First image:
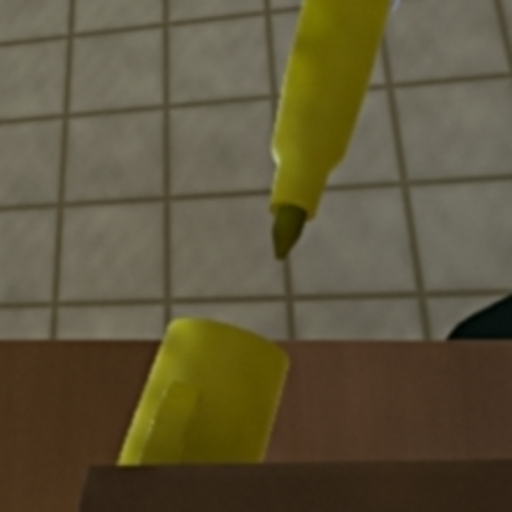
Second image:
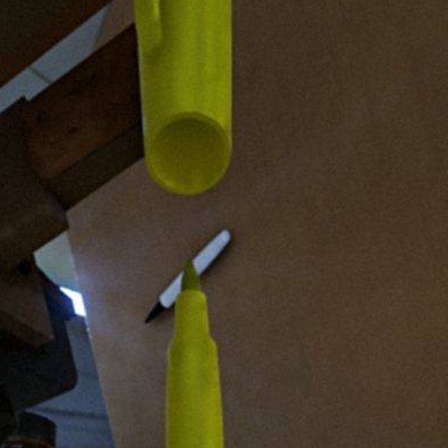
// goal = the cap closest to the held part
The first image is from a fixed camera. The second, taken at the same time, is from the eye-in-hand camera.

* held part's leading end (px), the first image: (279, 258)
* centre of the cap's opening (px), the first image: (226, 345)
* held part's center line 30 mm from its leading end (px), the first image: (336, 40)
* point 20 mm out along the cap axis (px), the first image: (277, 188)
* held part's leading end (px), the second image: (189, 261)
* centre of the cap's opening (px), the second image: (187, 158)
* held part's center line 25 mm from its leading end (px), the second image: (193, 414)
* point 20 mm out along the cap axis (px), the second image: (191, 300)
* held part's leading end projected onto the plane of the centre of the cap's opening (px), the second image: (187, 176)
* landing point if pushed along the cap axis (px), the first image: (248, 357)
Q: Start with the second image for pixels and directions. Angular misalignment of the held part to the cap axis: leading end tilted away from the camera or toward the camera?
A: away
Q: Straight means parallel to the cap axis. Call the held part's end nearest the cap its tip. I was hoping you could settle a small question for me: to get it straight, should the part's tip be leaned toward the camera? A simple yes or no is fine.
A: Yes
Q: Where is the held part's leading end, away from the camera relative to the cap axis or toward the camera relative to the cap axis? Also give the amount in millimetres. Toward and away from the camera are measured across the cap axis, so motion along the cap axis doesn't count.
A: away, 3.2 mm
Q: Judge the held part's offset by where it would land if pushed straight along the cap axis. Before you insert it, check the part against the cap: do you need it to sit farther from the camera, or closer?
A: Closer
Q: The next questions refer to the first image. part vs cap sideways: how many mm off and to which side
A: 2.6 mm, right
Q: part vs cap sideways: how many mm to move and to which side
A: 2.6 mm, left
